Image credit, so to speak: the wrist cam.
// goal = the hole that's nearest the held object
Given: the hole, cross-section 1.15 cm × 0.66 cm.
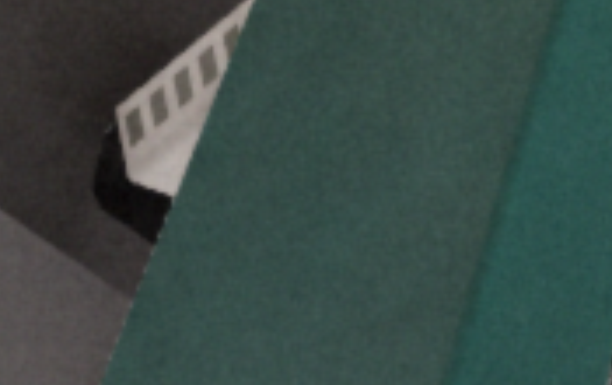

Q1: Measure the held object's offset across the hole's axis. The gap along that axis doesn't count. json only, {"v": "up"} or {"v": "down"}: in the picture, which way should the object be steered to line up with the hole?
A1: {"v": "down"}
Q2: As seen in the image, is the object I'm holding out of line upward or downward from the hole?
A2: upward
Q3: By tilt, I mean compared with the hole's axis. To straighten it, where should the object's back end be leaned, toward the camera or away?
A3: It should be leaned toward the camera.
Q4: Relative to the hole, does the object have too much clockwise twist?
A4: No.
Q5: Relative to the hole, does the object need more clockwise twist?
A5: Yes.
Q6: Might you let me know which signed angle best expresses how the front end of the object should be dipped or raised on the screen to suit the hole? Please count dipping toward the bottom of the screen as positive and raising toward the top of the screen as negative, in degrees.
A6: -3°
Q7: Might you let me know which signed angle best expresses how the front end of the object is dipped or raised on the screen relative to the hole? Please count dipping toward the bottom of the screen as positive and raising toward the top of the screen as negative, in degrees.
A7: +3°
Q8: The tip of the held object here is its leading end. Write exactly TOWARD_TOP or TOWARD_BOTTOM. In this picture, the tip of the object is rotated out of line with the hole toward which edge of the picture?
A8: TOWARD_BOTTOM
